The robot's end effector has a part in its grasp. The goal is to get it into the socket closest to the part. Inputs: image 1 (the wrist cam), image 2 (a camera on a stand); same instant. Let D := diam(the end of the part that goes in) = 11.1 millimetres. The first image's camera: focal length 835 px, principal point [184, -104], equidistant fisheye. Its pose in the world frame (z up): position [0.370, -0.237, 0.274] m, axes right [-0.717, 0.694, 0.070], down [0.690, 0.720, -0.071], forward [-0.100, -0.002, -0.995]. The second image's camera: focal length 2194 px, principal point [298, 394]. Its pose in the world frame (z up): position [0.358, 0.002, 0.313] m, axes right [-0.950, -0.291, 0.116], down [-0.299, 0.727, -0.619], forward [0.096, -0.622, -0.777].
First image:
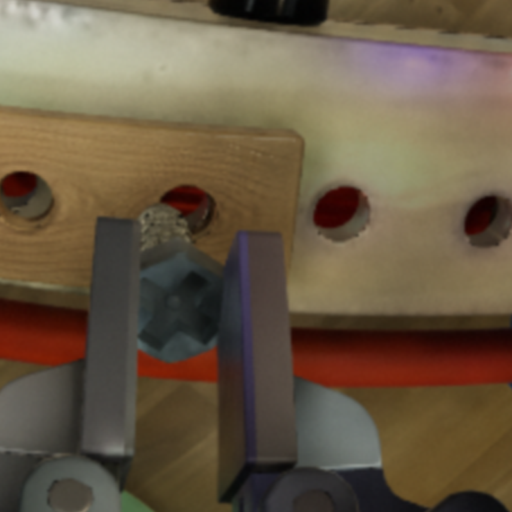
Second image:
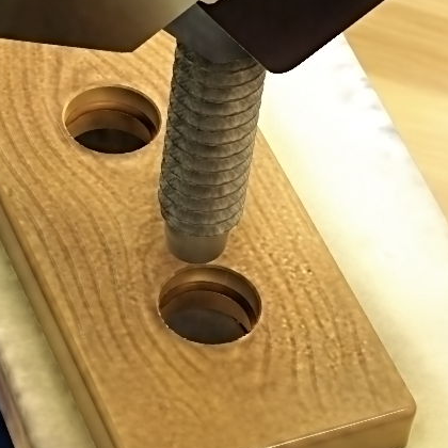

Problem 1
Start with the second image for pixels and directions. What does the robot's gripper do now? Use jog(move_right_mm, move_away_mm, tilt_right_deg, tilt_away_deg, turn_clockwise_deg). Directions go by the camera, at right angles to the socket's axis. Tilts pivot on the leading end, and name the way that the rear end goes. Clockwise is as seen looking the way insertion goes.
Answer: jog(2.9, -5.7, -1, 0, 0)
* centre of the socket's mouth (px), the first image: [186, 214]
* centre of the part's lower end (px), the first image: [159, 220]
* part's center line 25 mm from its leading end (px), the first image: [166, 258]
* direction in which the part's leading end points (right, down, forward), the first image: [-0.08, 0.08, 0.99]
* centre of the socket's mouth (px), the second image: [209, 303]
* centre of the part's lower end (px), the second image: [194, 242]
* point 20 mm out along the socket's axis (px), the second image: [222, 200]
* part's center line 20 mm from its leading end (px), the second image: [210, 136]
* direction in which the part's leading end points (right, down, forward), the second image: [-0.13, 0.61, 0.78]
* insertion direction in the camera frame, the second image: [-0.12, 0.62, 0.78]
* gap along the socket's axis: 5.4 mm
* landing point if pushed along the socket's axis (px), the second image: [191, 269]
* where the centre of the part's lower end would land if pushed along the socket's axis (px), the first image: [158, 212]
